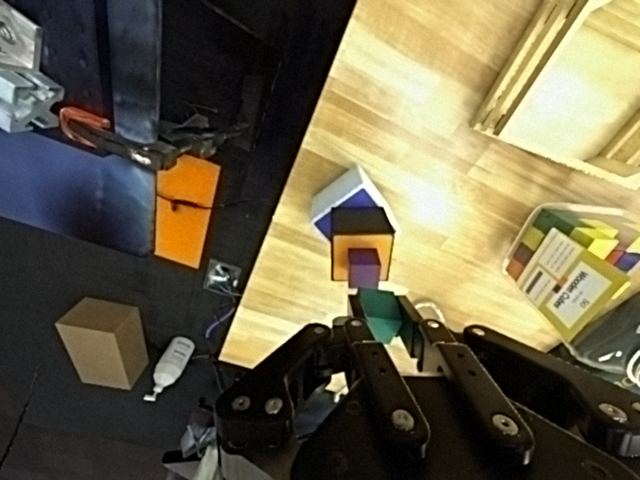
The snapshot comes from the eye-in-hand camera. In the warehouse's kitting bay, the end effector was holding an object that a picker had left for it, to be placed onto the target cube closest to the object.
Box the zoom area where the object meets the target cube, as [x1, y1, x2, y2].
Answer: [310, 240, 430, 360]
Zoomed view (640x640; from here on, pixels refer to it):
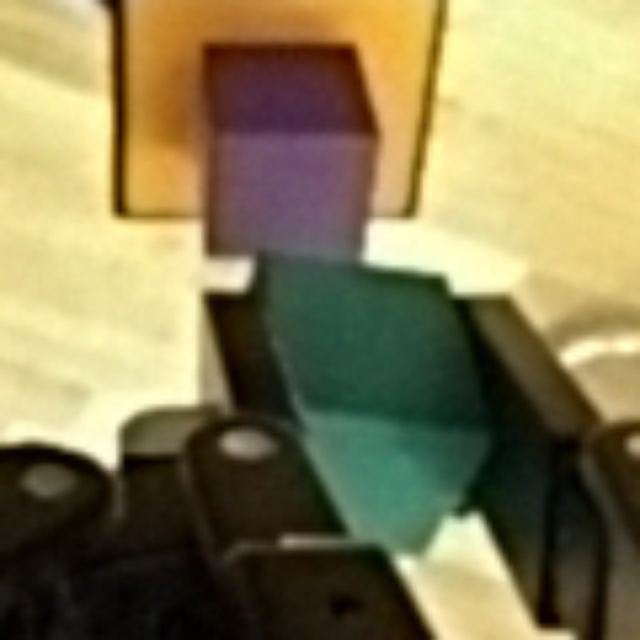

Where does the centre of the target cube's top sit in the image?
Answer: (291, 201)

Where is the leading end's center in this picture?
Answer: (327, 323)

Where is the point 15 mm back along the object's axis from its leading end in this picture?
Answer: (343, 417)

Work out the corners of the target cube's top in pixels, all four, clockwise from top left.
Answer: (211, 133), (387, 135), (366, 265), (202, 263)

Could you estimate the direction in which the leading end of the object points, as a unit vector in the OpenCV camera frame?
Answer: [0.03, -0.57, 0.82]

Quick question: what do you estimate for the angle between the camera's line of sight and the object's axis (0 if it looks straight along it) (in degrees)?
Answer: 49

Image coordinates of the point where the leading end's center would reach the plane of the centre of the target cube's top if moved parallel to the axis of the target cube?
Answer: (301, 190)

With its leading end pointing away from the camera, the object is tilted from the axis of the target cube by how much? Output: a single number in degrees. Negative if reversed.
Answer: -3

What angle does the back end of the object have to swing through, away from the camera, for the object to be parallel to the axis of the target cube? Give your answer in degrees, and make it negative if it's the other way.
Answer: -3

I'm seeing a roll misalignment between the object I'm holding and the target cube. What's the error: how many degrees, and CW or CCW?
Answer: 10° CW

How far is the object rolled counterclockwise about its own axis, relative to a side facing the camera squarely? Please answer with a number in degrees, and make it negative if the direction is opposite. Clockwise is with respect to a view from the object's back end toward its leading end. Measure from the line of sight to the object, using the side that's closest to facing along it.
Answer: -23

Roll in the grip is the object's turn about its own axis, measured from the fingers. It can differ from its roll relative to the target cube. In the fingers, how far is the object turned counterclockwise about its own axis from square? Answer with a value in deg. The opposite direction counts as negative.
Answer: -10

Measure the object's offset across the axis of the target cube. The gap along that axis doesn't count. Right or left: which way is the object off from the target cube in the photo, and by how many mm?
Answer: Right, 1.8 mm
